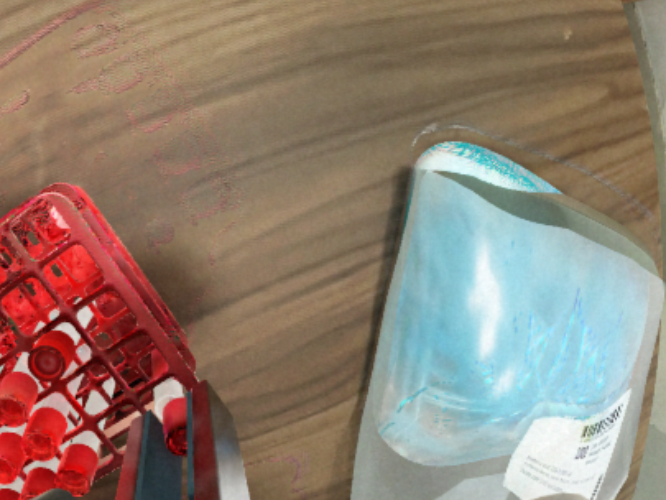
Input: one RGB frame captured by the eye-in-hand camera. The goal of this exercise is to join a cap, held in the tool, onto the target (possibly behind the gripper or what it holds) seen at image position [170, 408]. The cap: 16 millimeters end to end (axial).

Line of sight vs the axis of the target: 27°
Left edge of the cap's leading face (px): (162, 414)
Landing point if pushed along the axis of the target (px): (182, 409)
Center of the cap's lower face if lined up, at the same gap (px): (170, 411)
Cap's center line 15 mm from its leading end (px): (185, 440)
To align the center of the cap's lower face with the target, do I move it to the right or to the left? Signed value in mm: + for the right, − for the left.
-4
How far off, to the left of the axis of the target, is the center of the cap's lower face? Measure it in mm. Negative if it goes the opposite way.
-4
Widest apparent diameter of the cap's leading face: 40 px
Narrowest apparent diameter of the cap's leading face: 31 px
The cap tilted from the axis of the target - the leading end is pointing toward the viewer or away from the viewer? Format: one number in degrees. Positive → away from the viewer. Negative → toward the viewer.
-11
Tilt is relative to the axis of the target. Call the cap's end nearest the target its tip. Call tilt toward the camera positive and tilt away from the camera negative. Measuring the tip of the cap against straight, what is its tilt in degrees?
+11°
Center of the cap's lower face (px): (182, 412)
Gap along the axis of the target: 2 mm
